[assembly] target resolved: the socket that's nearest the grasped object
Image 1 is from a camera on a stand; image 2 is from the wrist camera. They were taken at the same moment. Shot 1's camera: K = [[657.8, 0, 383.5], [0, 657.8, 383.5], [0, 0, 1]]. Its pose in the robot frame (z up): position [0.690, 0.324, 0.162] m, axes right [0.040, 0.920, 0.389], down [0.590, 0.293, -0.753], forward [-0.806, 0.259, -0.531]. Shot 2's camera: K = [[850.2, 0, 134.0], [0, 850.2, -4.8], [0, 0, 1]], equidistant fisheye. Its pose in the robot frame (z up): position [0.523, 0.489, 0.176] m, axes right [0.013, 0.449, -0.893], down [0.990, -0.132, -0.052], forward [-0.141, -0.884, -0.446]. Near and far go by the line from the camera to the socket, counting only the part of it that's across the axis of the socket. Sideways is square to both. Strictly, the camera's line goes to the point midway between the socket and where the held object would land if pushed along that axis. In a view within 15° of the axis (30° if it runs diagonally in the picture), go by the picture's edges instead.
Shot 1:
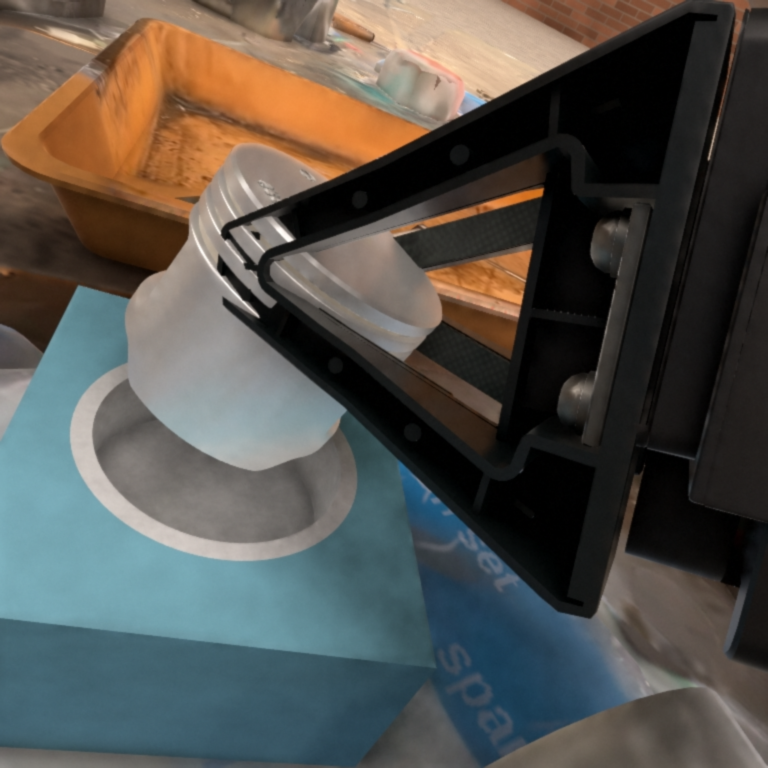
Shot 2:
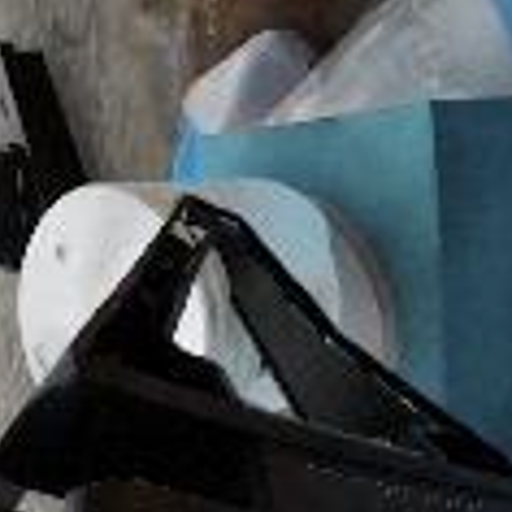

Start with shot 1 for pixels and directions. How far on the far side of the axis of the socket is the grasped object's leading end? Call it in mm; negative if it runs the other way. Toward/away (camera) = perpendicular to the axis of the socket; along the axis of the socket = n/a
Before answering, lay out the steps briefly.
Shot 1: leading end at (225, 379), socket at (225, 442)
Shot 2: leading end at (252, 295), socket at (299, 331)
Let g be the gap along the axis, d the offset away from shot 1's camera, and s the offset to the right in shot 1
s ≈ -4.8 mm
In shot 1 it looks 13.7 mm out along the axis: 0.74 g + 0.67 d + 0.01 s = 13.7
In shot 2 it looks 8.9 mm out along the axis: 0.81 g - 0.22 d - 0.55 s = 8.9
Solving: g = 10.2 mm, d = 9.2 mm
Final answer: +9.2

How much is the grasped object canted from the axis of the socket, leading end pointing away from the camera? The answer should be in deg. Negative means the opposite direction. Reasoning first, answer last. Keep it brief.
If it were straight, the grasped object would be seen about 53° from end-on
It's seen about 58° from end-on
Its rear end leans 58 - 53 = 5° away from the camera, so its leading end points toward the camera
Final answer: -5

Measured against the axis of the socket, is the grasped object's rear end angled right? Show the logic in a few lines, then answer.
Leading end at (225, 379)
30 mm back along its center line: (301, 287)
If it were straight, that would be at (263, 271)
The difference has a component of 41.1 px right
At about 4.8 px/mm, that's 41.1 / 4.8 = 8.6 mm
Its rear end leans asin(8.6 / 30) = 17° that way, so its leading end points left
Final answer: Yes

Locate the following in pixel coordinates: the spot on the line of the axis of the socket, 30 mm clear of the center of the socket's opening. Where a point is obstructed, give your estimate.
(263, 340)

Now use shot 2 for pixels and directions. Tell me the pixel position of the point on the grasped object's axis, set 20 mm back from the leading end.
(193, 306)

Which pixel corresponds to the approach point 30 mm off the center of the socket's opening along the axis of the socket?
(187, 352)

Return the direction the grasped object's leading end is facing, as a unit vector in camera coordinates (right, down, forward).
[0.72, 0.14, 0.68]

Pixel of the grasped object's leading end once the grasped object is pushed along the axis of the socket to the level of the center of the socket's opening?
(288, 289)

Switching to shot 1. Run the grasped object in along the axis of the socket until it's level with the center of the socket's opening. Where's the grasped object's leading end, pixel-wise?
(214, 411)

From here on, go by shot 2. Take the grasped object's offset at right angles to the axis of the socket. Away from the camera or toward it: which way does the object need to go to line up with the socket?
toward

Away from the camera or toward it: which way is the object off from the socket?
away
